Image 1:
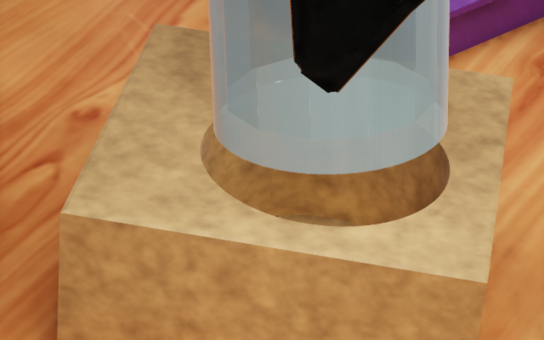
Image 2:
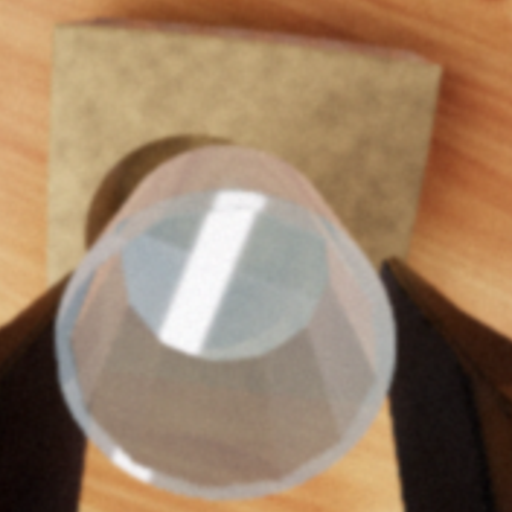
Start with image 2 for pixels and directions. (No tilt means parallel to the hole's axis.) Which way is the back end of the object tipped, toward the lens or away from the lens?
Toward the lens
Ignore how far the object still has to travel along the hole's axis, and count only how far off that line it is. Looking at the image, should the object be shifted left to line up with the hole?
Yes
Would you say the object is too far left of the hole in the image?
No
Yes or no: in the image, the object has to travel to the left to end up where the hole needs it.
Yes
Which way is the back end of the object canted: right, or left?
It's canted right.
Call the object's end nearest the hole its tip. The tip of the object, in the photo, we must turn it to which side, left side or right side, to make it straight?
right
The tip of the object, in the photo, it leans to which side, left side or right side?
left
